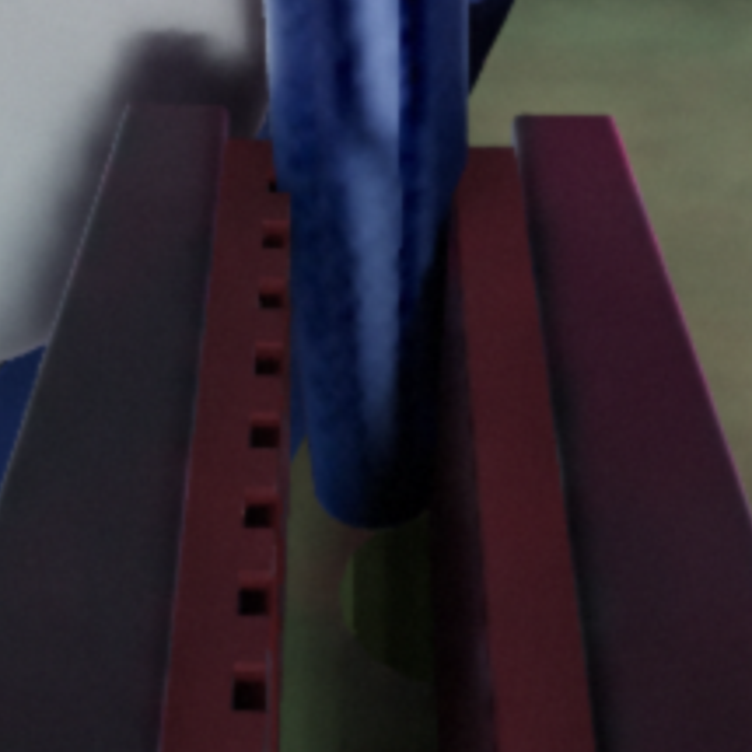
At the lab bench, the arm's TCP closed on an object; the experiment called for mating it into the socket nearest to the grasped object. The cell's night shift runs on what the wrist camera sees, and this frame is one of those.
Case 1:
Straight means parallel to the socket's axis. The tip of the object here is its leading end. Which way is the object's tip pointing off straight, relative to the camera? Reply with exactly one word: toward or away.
toward
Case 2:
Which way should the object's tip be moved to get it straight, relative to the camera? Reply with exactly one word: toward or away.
away
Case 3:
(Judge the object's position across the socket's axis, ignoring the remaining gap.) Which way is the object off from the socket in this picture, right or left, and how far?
Left, 5 mm
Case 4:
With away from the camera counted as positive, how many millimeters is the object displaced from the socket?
2 mm
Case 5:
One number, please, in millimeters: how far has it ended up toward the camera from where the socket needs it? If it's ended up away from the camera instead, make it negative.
-2 mm
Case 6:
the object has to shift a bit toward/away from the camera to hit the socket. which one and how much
toward, 2 mm
